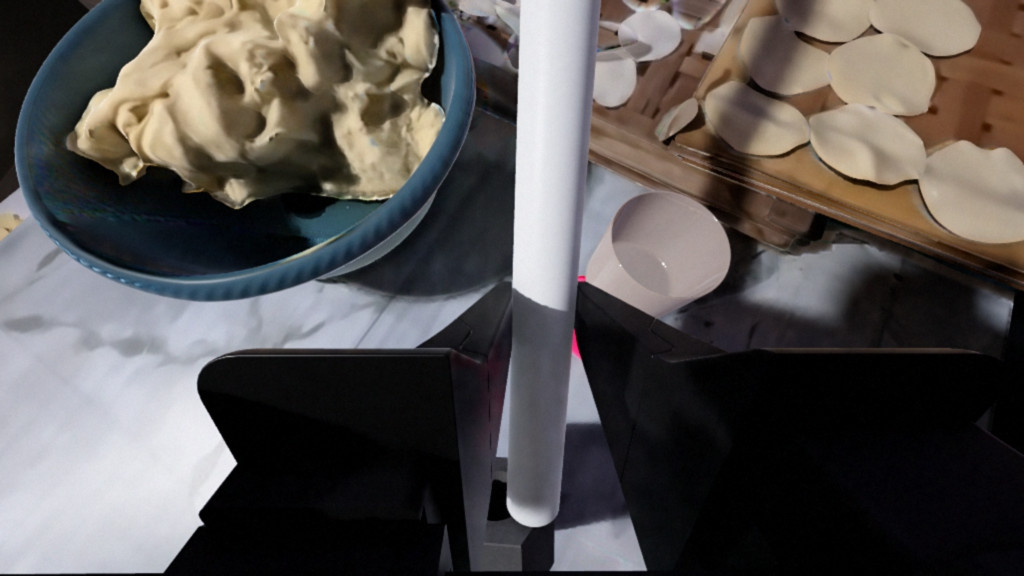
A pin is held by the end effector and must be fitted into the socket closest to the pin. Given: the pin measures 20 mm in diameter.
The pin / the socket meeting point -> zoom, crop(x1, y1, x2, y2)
crop(330, 260, 640, 570)
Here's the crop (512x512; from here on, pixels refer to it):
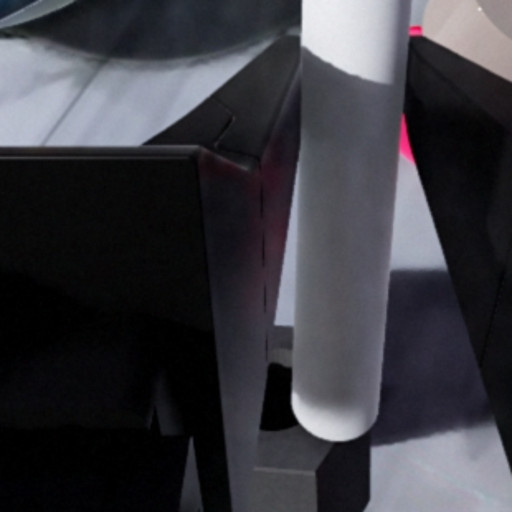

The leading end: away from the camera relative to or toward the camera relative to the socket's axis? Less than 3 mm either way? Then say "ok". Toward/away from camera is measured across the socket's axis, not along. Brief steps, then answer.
Leading end at (334,400), socket at (275,386)
Gap along the axis ≈ 1.6 mm
Pushed straight in, it lands at (334,406)
Its miss has a component of 22.5 px toward the camera
Scale that way ≈ 3.7 px/mm
Offset = 22.5 / 3.7 = 6.1 mm
Final answer: toward

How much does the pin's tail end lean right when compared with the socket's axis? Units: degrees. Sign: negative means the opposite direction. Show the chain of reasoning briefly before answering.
Leading end at (334,400)
50 mm back along its center line: (345,209)
If it were straight, that would be at (331,209)
The difference has a component of 14.0 px right
At about 4.83 px/mm, that's 14.0 / 4.83 = 2.9 mm
Its tail end leans asin(2.9 / 50) = 3° that way, so its leading end points left
Final answer: 3
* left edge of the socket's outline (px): (227,388)
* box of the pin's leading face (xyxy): [291, 364, 378, 442]
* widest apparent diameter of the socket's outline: 96 px
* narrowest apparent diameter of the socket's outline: 81 px
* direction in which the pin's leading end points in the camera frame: [-0.03, 0.96, 0.27]
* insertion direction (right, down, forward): [0.03, 0.96, 0.26]
